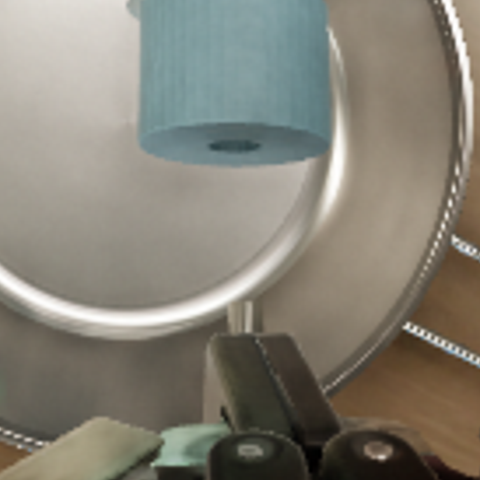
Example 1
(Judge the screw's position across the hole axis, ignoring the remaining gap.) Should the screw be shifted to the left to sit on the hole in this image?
Yes

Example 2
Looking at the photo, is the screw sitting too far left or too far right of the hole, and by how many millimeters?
Too far right, 2 mm
